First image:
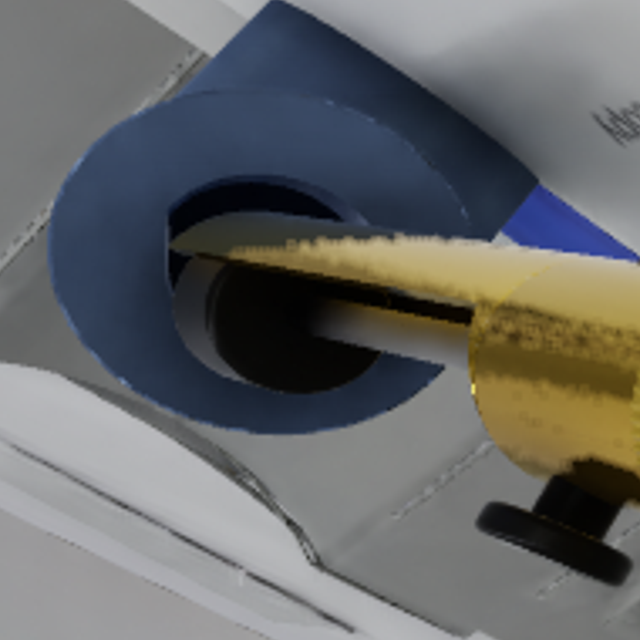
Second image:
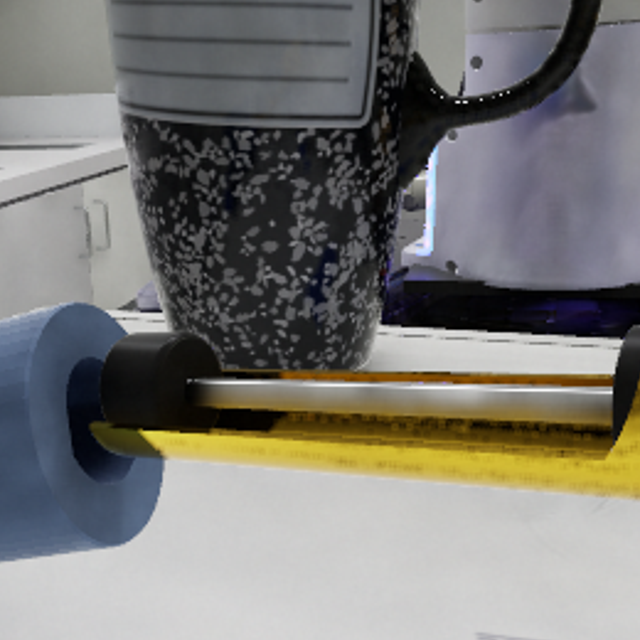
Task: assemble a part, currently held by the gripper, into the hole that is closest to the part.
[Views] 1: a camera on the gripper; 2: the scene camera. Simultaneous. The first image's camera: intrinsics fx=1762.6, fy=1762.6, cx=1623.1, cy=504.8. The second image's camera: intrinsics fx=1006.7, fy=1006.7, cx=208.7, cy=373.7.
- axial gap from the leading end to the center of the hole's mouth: 6.2 mm
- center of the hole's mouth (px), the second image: (103, 422)
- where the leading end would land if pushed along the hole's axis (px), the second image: (93, 403)
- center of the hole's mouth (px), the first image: (277, 263)
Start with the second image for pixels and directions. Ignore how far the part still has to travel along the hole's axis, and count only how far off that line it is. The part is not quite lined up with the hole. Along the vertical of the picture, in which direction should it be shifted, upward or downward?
Downward
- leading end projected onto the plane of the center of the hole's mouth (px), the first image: (265, 294)
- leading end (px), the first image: (267, 295)
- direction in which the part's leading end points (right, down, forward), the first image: [-0.82, -0.15, 0.56]
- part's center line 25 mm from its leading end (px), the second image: (278, 401)
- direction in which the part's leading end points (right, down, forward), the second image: [-0.79, -0.01, 0.61]
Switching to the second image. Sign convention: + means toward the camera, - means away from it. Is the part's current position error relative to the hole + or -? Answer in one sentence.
The error is +.
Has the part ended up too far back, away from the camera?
No
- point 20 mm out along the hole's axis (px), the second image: (227, 397)
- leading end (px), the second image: (129, 395)
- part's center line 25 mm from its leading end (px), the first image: (370, 317)
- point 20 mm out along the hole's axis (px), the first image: (285, 265)
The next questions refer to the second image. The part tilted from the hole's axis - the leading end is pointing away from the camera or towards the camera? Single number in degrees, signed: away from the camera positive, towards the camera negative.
13
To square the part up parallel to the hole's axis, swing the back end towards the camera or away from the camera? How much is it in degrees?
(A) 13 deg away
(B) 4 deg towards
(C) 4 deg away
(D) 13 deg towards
A
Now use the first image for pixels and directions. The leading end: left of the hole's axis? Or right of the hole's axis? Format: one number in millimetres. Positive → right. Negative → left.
-1.3
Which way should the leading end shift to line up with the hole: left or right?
right
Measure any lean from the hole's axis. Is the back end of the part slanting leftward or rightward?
It slants rightward.
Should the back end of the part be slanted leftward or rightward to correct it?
It should be slanted leftward.
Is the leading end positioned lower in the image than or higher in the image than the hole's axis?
lower
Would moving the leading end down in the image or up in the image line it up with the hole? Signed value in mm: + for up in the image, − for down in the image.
3.1
